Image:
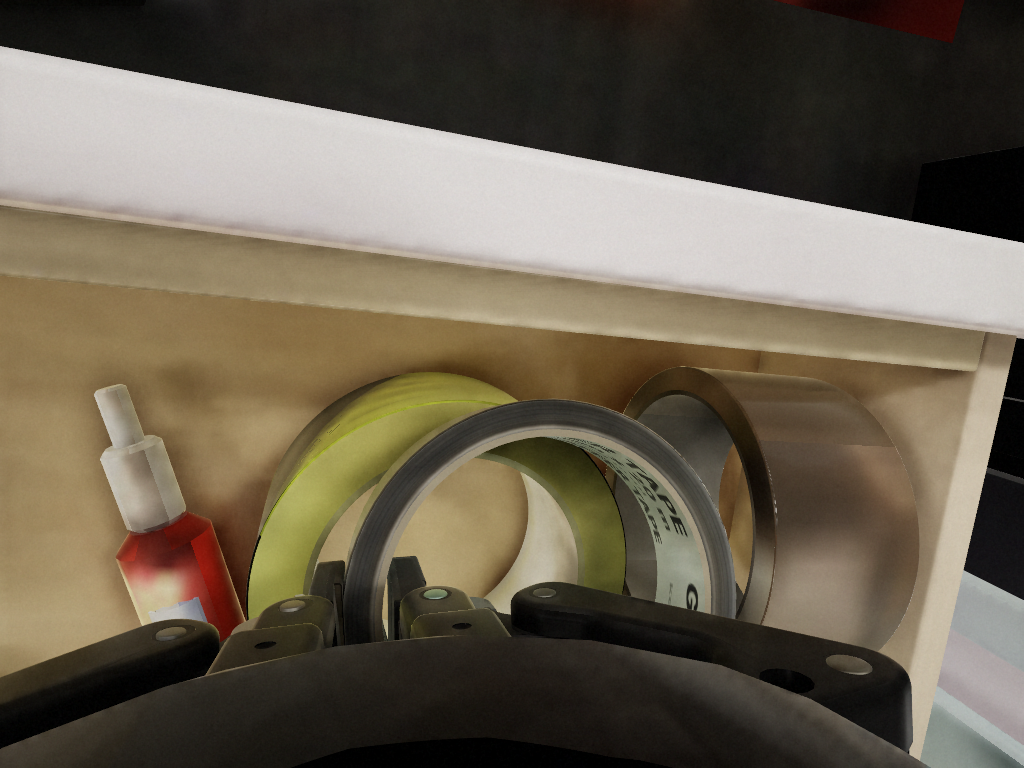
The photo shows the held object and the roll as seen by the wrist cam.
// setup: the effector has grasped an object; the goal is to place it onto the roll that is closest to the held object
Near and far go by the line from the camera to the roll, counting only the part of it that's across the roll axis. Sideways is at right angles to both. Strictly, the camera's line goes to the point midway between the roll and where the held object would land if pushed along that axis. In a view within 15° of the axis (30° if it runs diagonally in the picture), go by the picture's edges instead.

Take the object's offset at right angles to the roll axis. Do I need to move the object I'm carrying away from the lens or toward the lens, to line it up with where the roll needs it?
I need to move it away from the lens.
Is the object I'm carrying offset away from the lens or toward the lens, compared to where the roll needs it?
It's offset toward the lens.
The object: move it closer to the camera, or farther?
Farther
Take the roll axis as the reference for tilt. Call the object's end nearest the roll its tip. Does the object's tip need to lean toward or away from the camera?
It needs to lean toward the camera.
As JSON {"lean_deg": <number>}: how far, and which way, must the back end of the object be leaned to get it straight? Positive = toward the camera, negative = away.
{"lean_deg": -15}
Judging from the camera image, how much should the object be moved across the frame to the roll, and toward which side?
19 mm toward the left
